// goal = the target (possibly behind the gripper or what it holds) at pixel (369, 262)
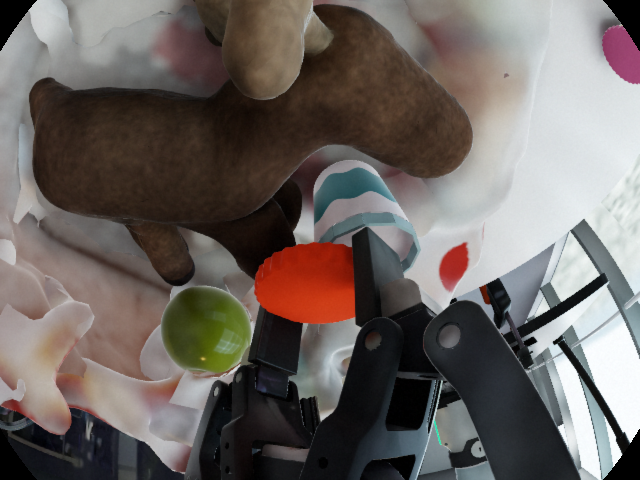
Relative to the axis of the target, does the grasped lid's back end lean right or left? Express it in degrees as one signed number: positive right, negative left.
-4
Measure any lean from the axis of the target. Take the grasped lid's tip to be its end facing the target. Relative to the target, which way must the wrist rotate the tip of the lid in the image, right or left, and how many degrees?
Left, 4 degrees
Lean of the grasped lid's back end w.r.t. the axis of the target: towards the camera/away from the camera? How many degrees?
0°
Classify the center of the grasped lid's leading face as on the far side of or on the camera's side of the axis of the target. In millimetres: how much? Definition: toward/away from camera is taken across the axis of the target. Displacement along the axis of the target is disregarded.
Far side, 1 mm
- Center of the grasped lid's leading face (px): (319, 282)
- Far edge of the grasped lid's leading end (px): (328, 309)
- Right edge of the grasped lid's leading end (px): (382, 274)
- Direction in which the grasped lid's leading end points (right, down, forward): [-0.03, -0.74, 0.67]
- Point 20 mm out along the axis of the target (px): (380, 304)
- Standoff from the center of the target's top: 4 mm
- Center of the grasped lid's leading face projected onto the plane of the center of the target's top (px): (318, 273)
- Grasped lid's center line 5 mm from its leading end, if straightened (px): (320, 292)
